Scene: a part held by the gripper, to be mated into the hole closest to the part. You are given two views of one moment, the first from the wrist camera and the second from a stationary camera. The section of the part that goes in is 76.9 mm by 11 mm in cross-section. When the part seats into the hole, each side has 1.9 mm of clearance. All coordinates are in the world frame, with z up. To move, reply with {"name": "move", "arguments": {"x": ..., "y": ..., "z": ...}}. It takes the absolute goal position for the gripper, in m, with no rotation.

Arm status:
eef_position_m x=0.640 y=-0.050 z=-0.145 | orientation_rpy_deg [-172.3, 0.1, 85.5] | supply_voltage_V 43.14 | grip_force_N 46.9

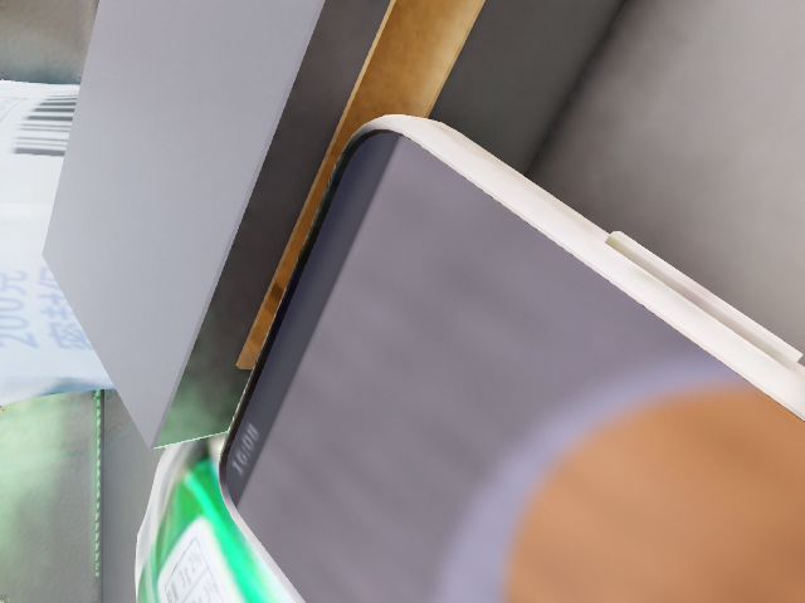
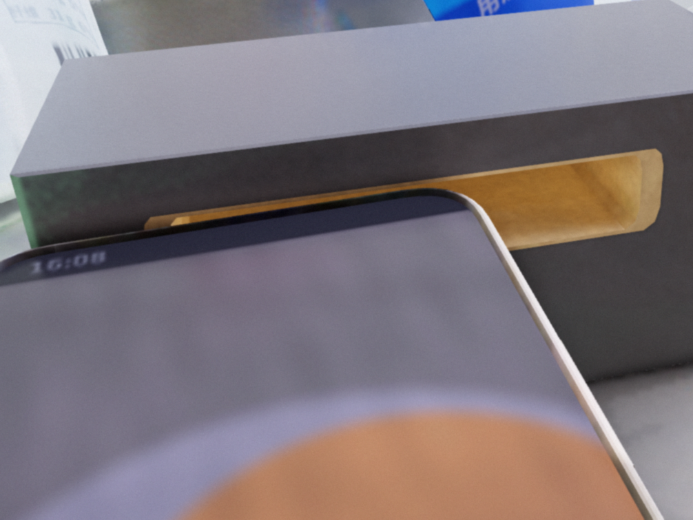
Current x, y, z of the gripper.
x=0.640 y=-0.050 z=-0.145
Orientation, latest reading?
[-172.3, 0.1, 85.5]
